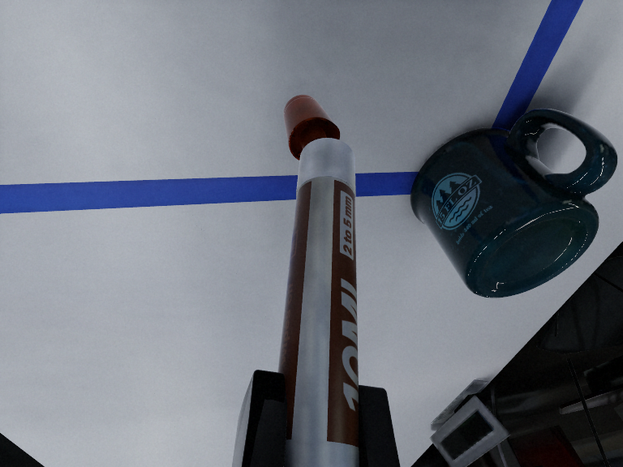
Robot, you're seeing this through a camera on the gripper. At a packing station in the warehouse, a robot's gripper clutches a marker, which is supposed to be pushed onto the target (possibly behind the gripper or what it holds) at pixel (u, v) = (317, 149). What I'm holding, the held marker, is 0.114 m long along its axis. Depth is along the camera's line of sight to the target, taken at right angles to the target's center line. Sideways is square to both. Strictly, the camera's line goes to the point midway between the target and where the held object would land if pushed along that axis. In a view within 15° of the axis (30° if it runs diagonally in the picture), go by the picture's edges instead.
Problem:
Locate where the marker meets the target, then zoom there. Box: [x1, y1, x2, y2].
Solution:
[260, 100, 410, 250]
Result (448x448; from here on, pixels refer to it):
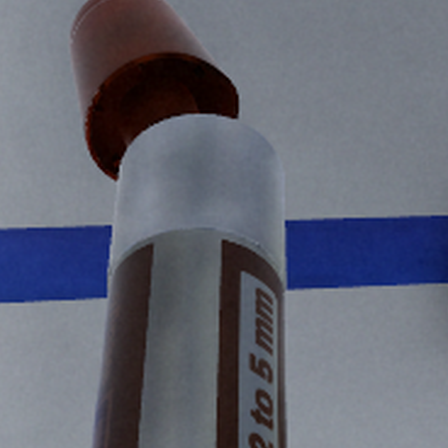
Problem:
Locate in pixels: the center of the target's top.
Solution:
(170, 148)
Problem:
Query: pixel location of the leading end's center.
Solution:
(201, 178)
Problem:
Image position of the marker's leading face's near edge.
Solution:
(172, 115)
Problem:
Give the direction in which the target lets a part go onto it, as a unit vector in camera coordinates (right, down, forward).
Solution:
[-0.21, -0.68, 0.70]
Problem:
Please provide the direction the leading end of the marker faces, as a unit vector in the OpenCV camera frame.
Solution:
[0.06, -0.80, 0.59]
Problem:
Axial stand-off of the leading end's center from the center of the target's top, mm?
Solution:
10 mm
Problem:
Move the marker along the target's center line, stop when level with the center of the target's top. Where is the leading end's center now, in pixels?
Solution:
(180, 132)
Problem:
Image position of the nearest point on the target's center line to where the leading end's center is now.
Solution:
(190, 194)
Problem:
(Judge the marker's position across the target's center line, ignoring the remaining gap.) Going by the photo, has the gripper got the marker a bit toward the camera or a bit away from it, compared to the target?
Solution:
A bit toward the camera, 1 mm.
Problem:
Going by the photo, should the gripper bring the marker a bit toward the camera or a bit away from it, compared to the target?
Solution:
A bit away from the camera, 1 mm.
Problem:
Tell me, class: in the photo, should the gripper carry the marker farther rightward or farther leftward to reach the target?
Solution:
It should carry it farther leftward.
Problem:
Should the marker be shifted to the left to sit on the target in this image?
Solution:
Yes
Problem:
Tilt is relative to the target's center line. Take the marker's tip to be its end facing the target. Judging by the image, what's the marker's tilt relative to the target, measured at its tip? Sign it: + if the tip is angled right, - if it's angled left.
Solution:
18°
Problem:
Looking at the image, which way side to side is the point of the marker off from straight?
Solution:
Right
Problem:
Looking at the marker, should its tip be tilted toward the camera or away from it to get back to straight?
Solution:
away
